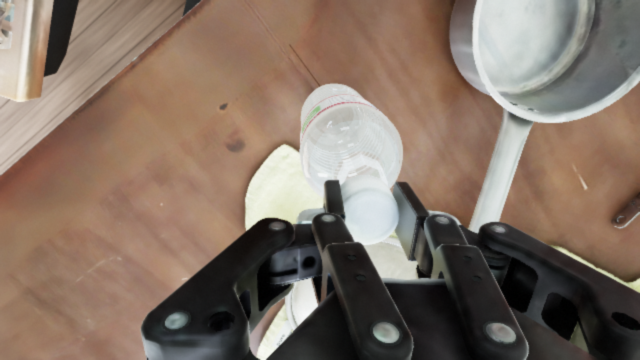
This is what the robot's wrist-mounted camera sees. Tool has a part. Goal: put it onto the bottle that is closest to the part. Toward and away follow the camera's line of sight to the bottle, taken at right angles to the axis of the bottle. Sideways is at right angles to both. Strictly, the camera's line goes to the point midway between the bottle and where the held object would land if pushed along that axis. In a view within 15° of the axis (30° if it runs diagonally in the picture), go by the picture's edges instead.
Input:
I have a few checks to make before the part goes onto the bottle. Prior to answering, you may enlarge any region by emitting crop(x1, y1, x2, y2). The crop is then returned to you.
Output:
crop(280, 130, 410, 260)
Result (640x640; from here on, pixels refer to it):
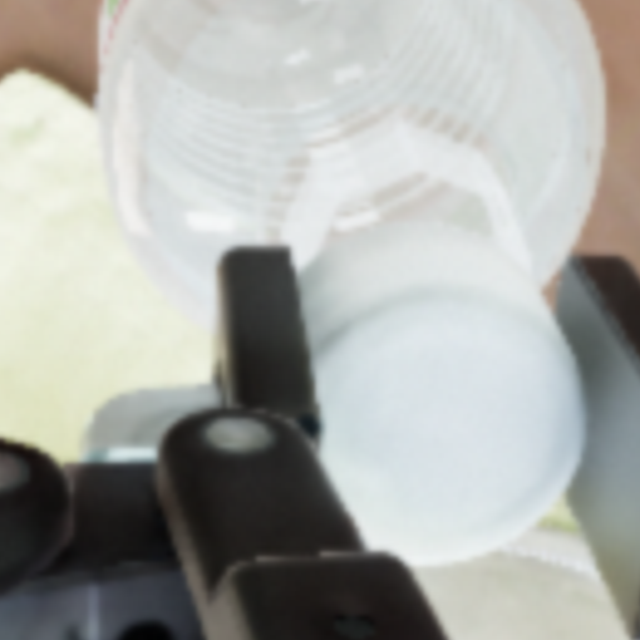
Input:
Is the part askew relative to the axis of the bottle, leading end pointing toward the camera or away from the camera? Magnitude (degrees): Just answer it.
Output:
0°
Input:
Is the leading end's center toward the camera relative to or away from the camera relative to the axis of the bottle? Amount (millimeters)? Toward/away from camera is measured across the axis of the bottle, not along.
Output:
Away, 7.3 mm
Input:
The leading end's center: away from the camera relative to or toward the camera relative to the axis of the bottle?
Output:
Away
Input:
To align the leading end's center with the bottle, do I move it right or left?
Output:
Right
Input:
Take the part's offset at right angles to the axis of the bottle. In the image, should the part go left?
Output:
No
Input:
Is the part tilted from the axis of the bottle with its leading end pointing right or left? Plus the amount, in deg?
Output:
0°
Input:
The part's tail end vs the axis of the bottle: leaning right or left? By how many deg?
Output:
0°
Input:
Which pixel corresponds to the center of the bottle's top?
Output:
(414, 272)
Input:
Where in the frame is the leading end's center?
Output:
(405, 358)
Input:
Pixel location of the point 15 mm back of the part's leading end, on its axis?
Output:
(430, 425)
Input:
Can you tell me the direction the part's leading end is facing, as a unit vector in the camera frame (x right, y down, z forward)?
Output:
[-0.04, -0.36, 0.93]
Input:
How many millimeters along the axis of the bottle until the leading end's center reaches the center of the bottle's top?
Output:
2.8 mm
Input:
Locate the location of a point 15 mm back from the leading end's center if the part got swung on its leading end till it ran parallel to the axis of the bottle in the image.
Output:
(431, 425)
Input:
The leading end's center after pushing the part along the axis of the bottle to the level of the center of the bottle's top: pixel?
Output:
(401, 347)
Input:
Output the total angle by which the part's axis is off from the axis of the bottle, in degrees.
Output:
0°
